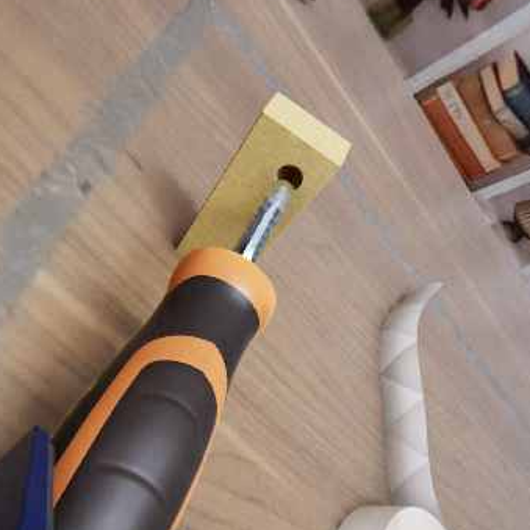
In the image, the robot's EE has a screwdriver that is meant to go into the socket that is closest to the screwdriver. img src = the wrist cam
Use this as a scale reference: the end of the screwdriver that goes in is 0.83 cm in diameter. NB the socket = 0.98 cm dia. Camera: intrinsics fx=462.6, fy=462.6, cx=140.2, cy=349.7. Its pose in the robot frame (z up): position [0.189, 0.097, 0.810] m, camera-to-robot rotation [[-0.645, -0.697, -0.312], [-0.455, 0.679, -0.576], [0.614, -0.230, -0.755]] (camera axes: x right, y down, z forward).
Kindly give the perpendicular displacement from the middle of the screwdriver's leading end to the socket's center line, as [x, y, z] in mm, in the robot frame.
[1.0, 0.0, 1.7]
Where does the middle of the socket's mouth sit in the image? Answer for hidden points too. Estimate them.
(288, 178)
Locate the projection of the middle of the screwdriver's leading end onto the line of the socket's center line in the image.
(284, 185)
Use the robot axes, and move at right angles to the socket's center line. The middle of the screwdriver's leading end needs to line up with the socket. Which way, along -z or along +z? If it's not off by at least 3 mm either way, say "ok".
ok
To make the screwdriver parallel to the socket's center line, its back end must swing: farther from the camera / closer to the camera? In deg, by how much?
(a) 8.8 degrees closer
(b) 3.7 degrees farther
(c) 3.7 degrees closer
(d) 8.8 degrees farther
a
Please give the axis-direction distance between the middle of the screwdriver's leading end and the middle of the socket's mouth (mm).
5.2 mm
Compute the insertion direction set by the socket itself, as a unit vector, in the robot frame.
[0.00, -1.00, 0.00]
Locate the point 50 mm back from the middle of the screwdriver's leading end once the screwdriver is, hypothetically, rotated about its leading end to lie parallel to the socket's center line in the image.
(234, 271)
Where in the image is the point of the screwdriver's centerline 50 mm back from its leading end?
(225, 287)
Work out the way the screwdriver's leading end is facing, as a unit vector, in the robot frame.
[0.07, -0.99, 0.14]
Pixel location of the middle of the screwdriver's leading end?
(282, 189)
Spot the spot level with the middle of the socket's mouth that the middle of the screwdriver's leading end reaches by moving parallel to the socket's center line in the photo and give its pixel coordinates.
(286, 182)
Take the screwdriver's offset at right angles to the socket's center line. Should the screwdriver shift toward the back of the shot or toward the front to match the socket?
Toward the front
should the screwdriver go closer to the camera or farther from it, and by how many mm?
closer to the camera, 2.0 mm
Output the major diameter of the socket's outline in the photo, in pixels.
28 px
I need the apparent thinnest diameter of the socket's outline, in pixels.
26 px
